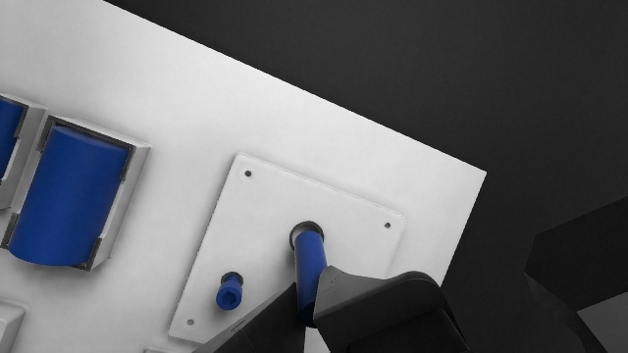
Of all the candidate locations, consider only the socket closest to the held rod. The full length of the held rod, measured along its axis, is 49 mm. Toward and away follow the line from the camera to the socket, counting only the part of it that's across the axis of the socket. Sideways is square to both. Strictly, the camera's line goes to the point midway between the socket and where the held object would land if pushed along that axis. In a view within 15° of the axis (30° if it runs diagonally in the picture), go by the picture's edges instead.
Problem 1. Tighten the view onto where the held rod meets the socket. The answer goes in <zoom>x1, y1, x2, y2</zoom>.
<zoom>260, 190, 390, 320</zoom>
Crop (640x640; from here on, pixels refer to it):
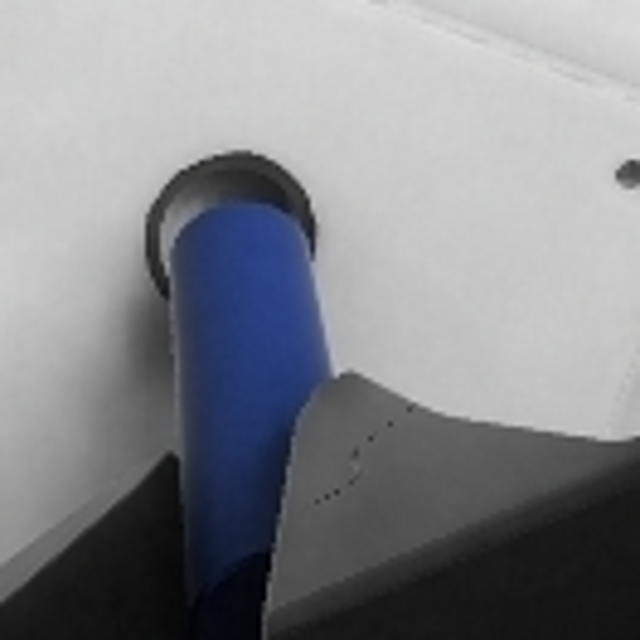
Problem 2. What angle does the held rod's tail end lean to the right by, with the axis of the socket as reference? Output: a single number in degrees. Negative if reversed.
-13
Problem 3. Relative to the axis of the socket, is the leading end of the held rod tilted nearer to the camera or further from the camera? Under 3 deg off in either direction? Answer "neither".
Nearer
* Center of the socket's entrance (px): x=231, y=237
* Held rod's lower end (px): x=239, y=257
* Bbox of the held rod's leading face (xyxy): [168, 199, 308, 313]
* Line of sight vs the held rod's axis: 38 deg
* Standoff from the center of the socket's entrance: 7.9 mm
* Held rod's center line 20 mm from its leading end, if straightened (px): x=271, y=319
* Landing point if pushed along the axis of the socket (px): x=228, y=236
